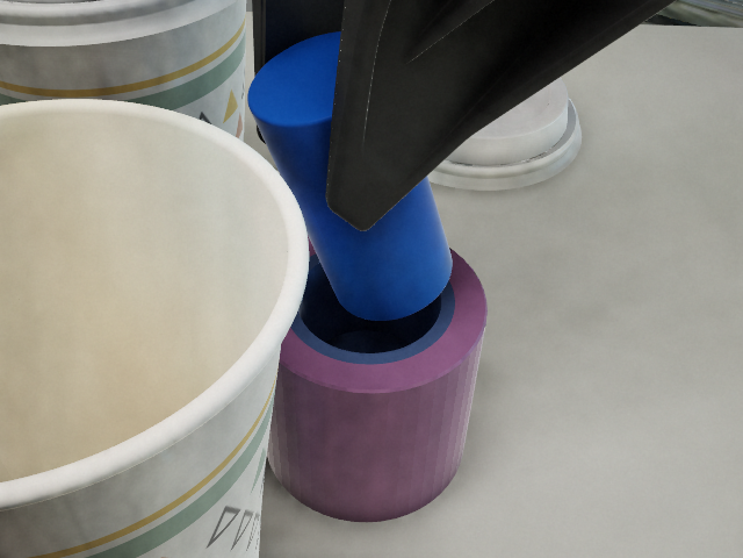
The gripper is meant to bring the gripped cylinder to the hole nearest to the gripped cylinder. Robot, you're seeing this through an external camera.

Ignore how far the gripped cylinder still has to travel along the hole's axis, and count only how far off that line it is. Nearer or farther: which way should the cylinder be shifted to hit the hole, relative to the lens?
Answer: Nearer
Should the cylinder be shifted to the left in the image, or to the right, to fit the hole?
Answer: It should be shifted to the left.
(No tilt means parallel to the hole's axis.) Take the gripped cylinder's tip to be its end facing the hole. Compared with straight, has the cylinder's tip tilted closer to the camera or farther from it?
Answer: Farther from the camera.
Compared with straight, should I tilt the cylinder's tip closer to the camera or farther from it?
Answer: Closer to the camera.
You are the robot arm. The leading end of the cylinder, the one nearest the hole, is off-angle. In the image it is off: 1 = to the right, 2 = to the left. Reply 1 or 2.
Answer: 1
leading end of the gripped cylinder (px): [392, 273]
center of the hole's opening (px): [369, 298]
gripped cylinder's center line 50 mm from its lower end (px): [332, 111]
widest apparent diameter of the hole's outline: 144 px
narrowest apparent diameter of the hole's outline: 104 px
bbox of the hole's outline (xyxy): [296, 249, 441, 353]
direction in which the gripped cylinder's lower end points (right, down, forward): [0.26, 0.65, 0.71]
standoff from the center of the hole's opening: 5.6 mm
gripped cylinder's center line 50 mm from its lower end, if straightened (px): [403, 94]
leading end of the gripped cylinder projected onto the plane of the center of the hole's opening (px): [391, 289]
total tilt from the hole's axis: 17 degrees
